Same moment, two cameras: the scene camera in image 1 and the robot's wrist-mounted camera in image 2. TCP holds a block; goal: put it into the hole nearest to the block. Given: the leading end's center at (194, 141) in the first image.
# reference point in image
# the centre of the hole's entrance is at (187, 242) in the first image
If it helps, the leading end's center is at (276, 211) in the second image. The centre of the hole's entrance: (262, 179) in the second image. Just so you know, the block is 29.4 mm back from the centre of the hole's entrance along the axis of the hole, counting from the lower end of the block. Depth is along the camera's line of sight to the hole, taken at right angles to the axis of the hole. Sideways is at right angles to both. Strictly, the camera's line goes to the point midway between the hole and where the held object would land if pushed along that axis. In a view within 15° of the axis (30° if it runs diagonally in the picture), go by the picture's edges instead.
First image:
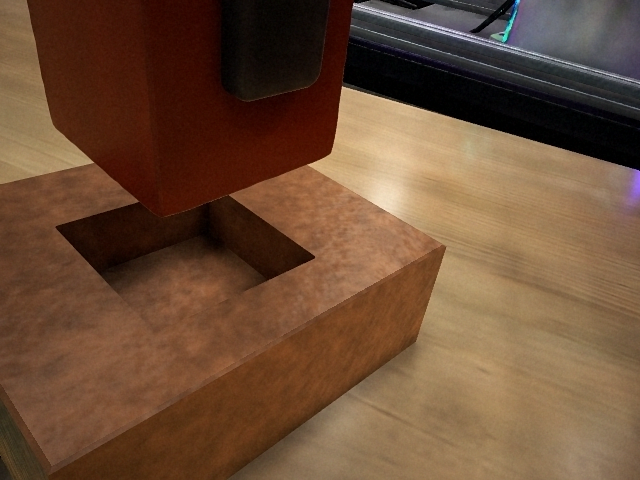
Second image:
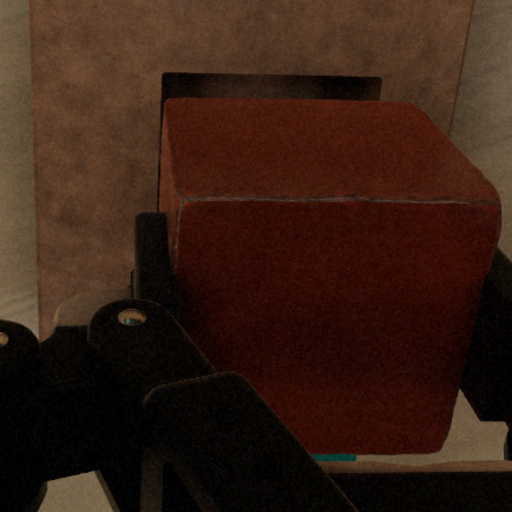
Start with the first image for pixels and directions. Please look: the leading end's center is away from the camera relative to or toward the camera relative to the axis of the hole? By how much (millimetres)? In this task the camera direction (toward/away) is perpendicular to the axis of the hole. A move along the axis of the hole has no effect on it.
2.2 mm away
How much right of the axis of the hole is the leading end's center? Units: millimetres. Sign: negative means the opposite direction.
+1.5
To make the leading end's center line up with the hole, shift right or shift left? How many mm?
1.5 mm left
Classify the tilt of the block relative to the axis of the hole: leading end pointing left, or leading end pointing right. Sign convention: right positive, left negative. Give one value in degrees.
+2.3
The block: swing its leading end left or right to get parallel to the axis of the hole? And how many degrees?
2.3 degrees left
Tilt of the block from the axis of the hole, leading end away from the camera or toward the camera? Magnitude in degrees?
3.2 degrees away
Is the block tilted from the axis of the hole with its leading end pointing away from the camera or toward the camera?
Away
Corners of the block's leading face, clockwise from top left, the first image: (50, 126), (216, 87), (333, 156), (160, 223)
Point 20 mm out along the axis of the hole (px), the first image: (187, 178)
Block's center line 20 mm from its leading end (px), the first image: (191, 63)
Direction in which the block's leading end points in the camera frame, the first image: [-0.11, 0.79, 0.60]
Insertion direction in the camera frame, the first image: [-0.14, 0.82, 0.55]
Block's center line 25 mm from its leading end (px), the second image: (296, 267)
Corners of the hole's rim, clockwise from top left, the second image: (161, 72), (382, 76), (354, 275), (154, 271)
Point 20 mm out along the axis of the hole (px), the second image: (273, 207)
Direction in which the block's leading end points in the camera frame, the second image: [-0.01, -0.49, 0.87]
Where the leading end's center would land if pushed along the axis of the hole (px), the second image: (259, 169)
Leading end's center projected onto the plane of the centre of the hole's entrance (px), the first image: (193, 237)
